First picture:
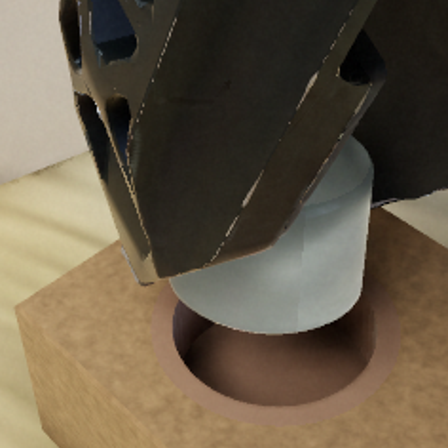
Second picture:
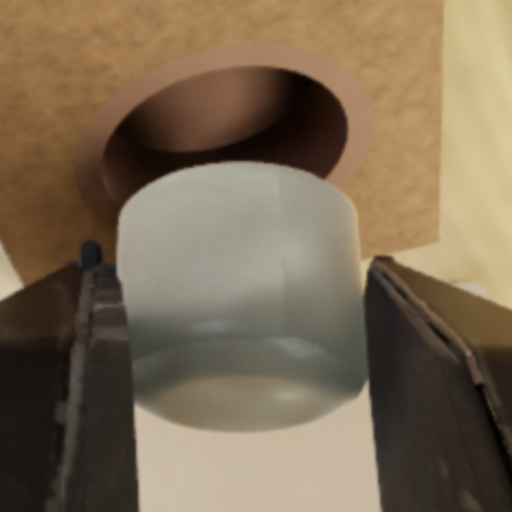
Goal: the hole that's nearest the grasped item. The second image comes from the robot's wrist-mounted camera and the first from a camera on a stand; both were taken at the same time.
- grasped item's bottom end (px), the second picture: [236, 221]
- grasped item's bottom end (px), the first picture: [262, 277]
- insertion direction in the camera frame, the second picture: [-0.11, -0.81, 0.58]
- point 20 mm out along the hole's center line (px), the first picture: [269, 202]
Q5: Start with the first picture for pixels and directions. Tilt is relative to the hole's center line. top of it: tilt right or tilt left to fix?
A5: left
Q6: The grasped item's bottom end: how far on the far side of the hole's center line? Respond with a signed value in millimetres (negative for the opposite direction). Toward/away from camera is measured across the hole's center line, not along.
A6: 1.5
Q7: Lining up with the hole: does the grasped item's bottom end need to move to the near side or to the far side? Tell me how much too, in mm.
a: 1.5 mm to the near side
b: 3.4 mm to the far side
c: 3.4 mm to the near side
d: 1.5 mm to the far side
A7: a
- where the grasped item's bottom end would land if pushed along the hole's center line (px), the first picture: [264, 315]
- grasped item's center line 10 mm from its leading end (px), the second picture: [237, 320]
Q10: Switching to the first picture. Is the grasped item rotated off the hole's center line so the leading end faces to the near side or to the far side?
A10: near side
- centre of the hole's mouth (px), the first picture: [272, 324]
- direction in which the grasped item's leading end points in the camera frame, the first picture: [0.07, 0.87, 0.48]
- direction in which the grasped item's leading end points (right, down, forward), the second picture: [0.05, -0.89, 0.46]
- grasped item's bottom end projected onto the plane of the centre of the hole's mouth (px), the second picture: [223, 167]
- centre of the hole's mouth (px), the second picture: [224, 155]
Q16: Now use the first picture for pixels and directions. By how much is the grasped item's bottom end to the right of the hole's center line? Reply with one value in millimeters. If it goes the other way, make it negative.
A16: -0.9
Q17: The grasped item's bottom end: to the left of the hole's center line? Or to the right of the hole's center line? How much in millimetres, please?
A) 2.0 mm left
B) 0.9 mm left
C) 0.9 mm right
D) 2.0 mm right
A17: B
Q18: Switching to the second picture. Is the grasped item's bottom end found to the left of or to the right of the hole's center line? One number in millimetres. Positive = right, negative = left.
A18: -0.4
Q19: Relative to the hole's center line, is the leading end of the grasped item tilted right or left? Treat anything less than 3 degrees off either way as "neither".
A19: right
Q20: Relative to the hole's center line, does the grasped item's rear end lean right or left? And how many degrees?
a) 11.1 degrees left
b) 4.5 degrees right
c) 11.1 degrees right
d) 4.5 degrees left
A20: a
